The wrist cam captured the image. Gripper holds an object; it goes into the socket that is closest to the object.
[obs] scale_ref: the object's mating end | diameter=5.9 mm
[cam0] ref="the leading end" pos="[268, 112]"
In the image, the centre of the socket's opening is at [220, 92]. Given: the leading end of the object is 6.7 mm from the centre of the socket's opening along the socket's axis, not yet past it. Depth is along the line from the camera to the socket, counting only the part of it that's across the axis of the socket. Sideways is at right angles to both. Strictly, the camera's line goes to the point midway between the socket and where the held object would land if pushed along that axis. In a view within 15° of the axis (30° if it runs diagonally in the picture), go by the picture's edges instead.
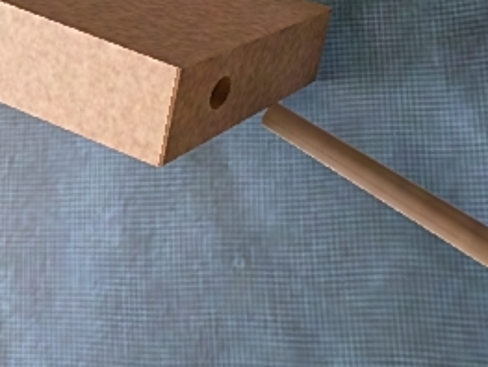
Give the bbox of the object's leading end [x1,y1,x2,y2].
[260, 100, 275, 124]
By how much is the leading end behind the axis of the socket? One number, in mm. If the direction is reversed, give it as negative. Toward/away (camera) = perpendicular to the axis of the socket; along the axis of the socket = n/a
9
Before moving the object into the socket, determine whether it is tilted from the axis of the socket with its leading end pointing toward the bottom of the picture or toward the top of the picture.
Up
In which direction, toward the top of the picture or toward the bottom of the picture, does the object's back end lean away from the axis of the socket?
Down
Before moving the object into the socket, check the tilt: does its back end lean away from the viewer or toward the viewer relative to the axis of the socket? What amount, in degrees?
9° away
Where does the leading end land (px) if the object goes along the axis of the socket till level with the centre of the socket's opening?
[238, 101]
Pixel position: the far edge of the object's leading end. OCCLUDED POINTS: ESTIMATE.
[271, 113]
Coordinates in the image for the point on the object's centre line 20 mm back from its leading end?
[354, 164]
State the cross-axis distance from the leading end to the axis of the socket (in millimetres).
9
